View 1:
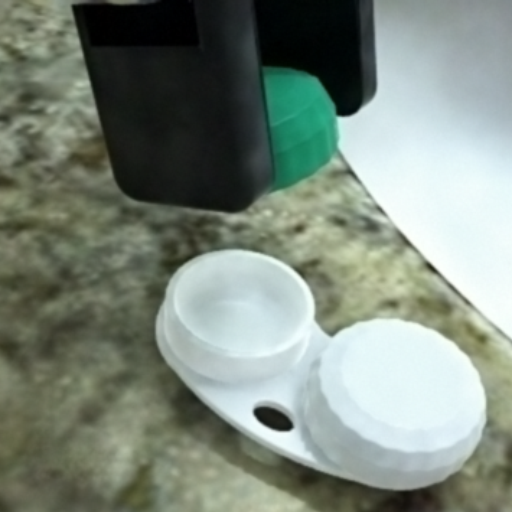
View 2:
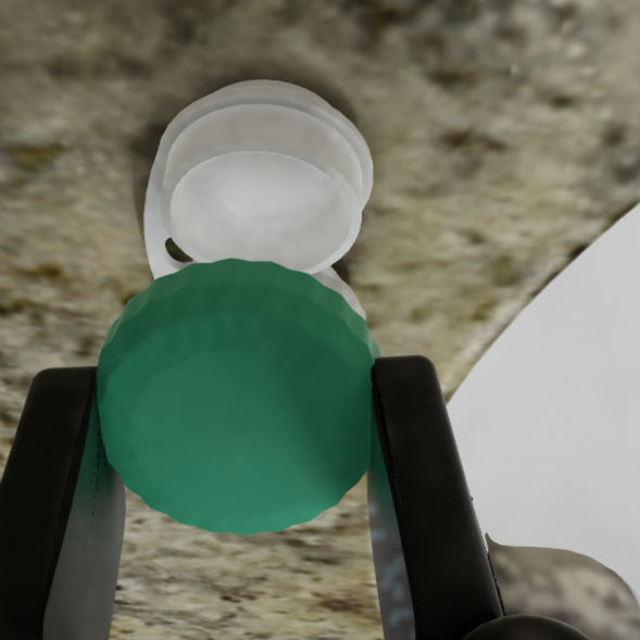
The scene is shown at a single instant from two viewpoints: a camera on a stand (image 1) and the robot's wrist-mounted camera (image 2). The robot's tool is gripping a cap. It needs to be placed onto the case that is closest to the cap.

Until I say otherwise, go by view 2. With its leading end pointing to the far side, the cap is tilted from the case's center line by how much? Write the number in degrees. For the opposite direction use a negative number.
22
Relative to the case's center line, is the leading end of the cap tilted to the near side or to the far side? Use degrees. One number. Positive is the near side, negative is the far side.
-22
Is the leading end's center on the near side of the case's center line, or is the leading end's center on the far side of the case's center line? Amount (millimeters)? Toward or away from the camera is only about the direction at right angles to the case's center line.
4 mm to the near side
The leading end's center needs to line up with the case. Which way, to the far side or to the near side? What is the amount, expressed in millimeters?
4 mm to the far side
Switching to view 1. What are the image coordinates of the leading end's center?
(238, 157)
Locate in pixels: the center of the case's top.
(241, 300)
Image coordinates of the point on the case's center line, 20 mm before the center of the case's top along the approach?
(253, 214)
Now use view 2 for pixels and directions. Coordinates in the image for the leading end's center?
(242, 383)
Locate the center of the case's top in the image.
(260, 218)
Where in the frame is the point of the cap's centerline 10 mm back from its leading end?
(235, 438)
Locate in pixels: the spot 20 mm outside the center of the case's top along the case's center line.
(248, 339)
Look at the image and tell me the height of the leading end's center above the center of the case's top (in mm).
29
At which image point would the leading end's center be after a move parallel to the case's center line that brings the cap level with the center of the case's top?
(261, 196)
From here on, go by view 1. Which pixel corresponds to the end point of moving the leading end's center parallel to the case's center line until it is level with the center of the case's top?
(223, 289)
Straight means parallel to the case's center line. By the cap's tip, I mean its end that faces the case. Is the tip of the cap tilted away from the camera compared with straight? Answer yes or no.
no
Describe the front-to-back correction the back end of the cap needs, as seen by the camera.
Leaning toward the camera
